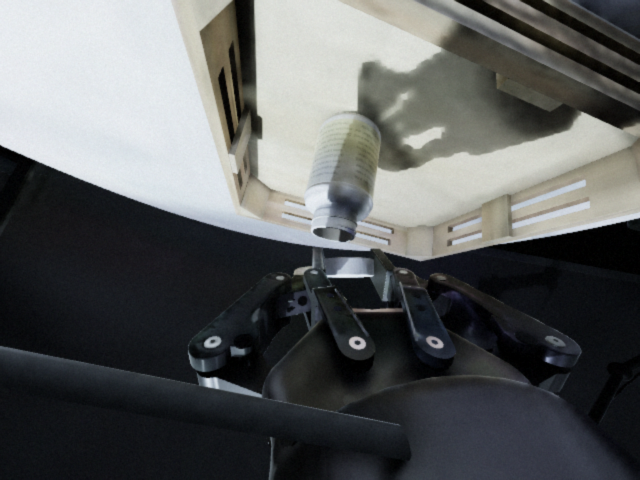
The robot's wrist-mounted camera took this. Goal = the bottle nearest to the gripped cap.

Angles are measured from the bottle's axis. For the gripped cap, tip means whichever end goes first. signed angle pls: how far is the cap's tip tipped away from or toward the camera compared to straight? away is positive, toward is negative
-5°
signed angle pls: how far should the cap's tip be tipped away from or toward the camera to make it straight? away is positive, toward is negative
+5°
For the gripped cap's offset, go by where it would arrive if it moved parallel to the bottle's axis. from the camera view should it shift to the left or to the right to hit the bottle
to the left
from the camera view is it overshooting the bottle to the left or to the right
to the right
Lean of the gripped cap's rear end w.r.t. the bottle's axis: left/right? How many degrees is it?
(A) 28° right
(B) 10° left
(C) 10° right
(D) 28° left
C
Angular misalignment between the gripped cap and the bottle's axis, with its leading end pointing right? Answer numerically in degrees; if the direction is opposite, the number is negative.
-10
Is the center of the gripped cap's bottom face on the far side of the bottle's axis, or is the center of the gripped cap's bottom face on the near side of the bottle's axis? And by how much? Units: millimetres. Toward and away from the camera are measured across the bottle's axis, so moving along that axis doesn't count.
Hard to tell from this view: probably between 7.0 mm to the near side and 4.0 mm to the far side. I'd look again from closer, or from another side.
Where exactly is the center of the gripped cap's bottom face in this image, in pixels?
(346, 260)
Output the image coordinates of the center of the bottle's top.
(332, 234)
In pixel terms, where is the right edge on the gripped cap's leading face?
(373, 260)
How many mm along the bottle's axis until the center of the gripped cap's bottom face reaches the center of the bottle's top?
19.5 mm
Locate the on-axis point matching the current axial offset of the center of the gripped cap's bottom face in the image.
(328, 258)
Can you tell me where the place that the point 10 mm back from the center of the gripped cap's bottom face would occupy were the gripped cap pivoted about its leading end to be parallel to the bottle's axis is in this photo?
(344, 274)
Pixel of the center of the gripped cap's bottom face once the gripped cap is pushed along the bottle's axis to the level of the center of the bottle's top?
(350, 235)
